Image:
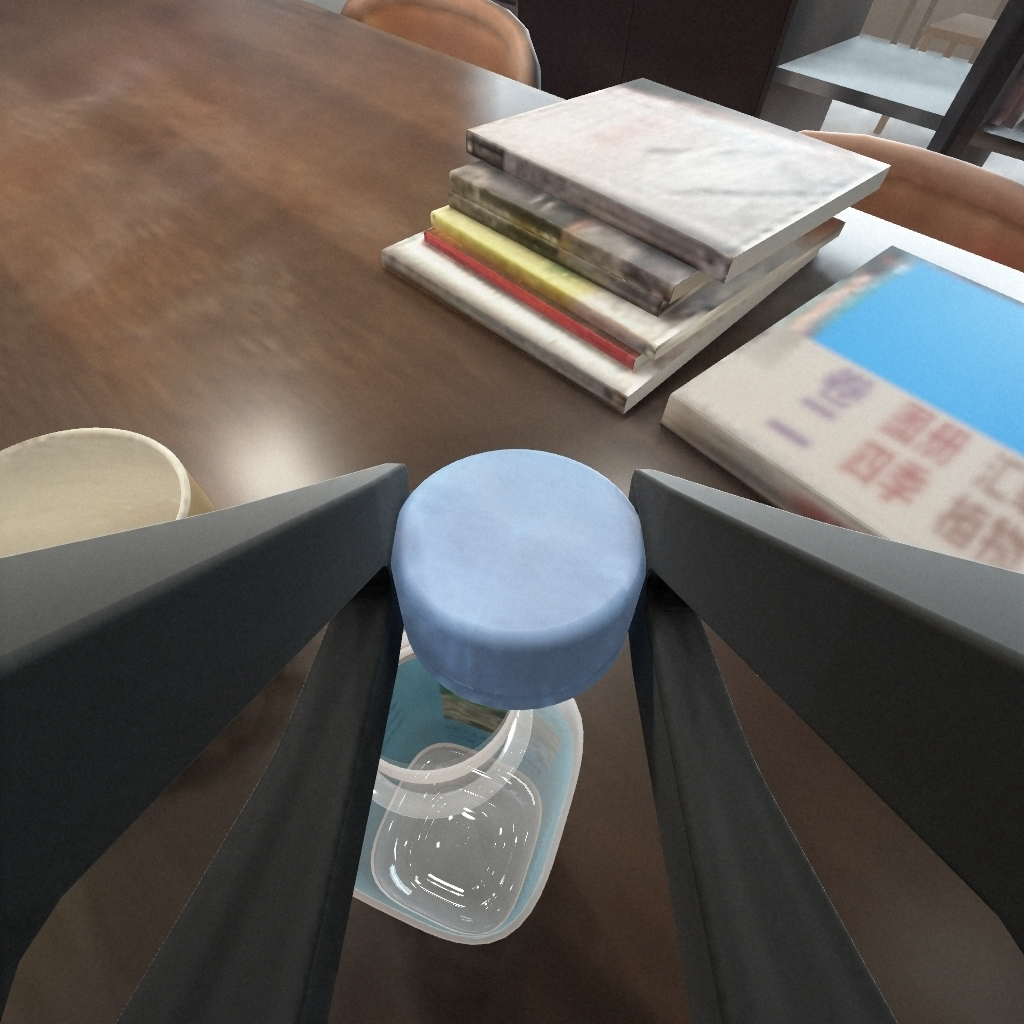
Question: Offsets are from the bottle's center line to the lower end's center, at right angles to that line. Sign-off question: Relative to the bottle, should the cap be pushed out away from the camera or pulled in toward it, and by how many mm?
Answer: In toward the camera, 5.3 mm
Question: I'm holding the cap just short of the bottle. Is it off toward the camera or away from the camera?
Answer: It's off away from the camera.
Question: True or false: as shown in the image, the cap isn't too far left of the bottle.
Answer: True
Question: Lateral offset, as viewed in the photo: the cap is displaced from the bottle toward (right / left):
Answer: Right
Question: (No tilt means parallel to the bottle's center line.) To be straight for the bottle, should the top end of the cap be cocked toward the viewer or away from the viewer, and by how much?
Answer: Toward the viewer, 4°
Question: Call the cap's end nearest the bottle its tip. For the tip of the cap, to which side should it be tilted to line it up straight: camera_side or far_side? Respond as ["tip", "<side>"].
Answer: ["tip", "far_side"]
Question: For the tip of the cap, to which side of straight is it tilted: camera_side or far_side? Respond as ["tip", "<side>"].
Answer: ["tip", "camera_side"]
